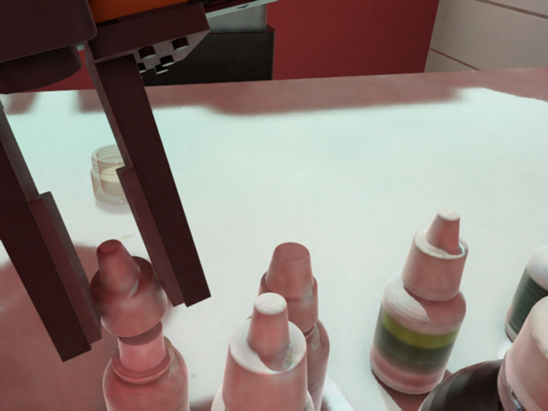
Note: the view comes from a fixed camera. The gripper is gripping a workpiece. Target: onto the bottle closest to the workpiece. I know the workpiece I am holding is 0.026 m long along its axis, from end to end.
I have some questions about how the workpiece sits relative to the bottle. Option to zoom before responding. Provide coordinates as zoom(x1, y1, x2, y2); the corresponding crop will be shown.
zoom(70, 190, 230, 350)
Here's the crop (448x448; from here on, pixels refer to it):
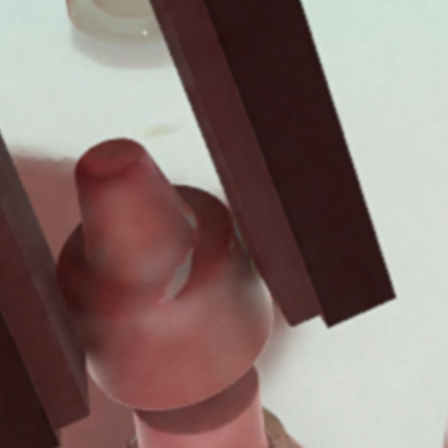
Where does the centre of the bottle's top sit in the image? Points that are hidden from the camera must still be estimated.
[195, 387]
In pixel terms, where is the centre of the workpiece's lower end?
[183, 335]
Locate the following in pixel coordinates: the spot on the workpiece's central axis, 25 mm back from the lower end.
[111, 164]
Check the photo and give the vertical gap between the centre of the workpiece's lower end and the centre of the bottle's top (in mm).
5.5 mm
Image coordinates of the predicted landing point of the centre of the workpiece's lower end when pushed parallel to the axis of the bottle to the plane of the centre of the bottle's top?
[188, 374]
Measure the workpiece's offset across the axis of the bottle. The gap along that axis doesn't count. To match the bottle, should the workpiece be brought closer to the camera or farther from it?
Closer
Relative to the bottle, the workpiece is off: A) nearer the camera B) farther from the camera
B
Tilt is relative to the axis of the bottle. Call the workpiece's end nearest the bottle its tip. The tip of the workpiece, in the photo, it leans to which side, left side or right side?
right
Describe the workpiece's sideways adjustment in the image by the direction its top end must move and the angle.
Right, 10°
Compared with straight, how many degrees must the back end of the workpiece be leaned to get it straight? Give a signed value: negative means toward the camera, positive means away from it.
+5°
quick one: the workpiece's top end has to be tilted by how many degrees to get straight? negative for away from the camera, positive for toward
-5°
